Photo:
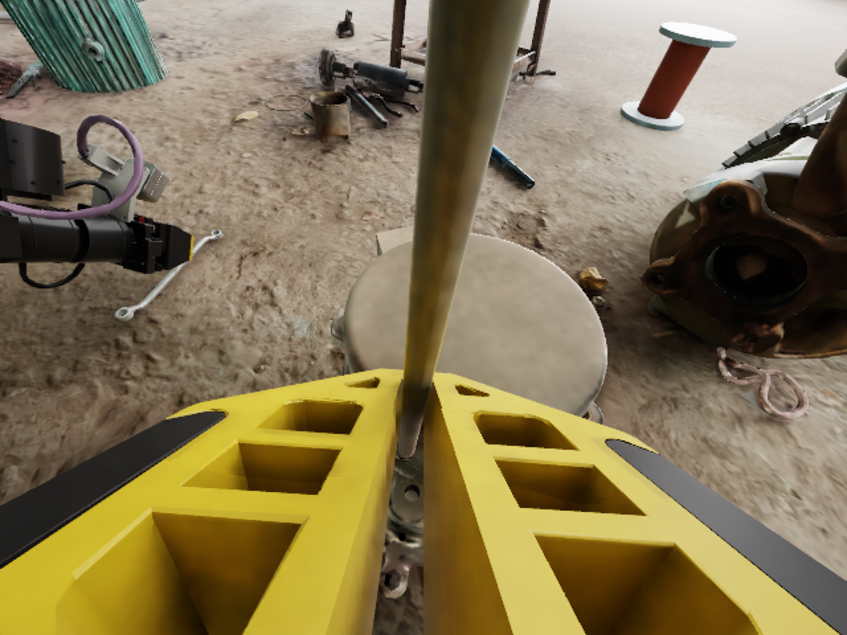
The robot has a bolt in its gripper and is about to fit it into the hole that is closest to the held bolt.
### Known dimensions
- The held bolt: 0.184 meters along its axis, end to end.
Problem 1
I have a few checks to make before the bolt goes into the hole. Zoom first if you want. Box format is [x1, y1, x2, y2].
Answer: [340, 400, 480, 540]
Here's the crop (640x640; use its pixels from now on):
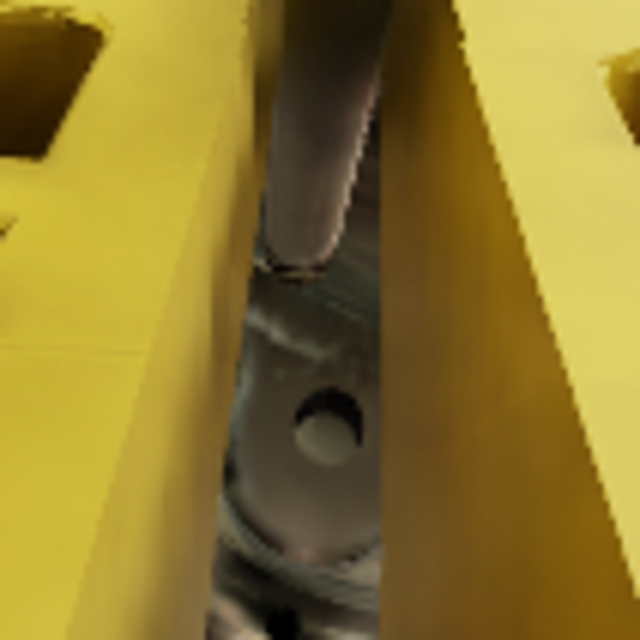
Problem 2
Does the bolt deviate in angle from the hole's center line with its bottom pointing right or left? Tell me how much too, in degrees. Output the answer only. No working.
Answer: Left, 1°
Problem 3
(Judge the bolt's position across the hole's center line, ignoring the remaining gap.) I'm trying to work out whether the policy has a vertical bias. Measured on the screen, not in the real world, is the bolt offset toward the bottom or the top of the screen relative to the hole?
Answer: Top
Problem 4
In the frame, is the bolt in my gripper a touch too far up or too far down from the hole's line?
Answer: up
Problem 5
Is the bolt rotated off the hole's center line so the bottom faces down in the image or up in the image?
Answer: Up
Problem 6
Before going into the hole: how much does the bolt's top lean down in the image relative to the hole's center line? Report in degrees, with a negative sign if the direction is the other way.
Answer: +5
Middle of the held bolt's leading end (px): [298, 251]
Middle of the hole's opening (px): [328, 426]
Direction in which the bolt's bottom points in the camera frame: [-0.08, 0.55, 0.83]
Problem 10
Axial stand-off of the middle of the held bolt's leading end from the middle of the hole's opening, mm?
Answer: Hard to tell when looking along the axis: roughly 17 to 32 mm. A look from the side would settle it.
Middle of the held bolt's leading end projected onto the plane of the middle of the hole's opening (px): [291, 324]
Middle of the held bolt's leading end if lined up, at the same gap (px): [341, 365]
